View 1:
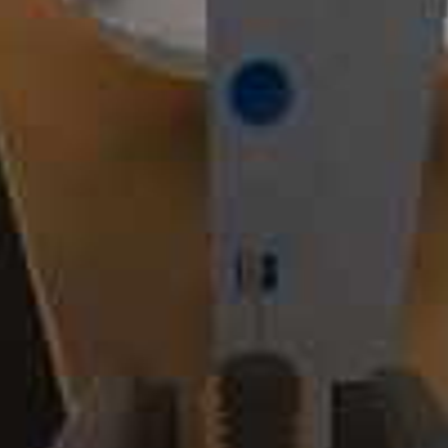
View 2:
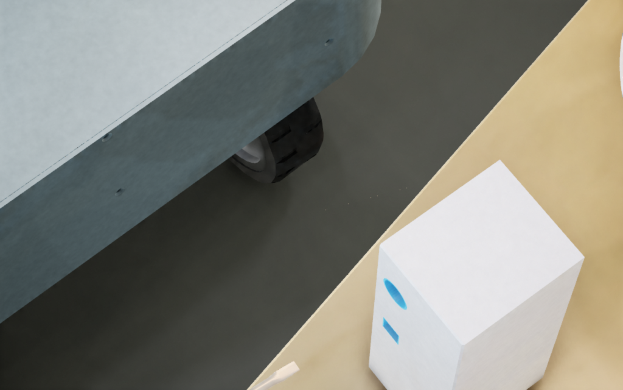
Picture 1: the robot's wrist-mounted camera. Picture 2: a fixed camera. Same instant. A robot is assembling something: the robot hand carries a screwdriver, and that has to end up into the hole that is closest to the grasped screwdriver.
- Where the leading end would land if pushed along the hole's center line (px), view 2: (389, 298)
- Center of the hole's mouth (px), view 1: (260, 94)
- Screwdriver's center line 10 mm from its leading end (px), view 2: (268, 383)
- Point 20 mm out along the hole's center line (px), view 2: (340, 333)
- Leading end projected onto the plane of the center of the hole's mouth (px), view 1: (247, 145)
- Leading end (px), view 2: (296, 365)
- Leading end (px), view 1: (253, 253)

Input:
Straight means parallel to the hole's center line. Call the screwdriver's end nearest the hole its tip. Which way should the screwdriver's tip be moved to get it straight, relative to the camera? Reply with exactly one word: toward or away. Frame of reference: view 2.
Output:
toward

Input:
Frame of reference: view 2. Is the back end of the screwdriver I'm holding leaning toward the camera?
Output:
Yes.

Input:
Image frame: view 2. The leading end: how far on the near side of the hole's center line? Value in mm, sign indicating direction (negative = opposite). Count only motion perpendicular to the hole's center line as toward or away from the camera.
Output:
-8.5
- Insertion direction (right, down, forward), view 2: [0.80, -0.55, 0.24]

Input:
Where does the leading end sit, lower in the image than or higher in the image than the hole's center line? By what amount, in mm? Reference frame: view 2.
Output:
Lower, 0.2 mm
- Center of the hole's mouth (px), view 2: (395, 294)
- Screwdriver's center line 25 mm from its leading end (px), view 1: (255, 332)

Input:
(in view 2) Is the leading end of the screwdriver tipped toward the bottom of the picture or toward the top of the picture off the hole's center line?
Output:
Down
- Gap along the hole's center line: 34.1 mm

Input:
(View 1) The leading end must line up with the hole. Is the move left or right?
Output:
Right

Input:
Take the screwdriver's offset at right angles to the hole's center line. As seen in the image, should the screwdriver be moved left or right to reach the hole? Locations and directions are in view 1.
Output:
Right

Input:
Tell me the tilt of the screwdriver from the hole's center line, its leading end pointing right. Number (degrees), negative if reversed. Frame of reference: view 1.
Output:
1
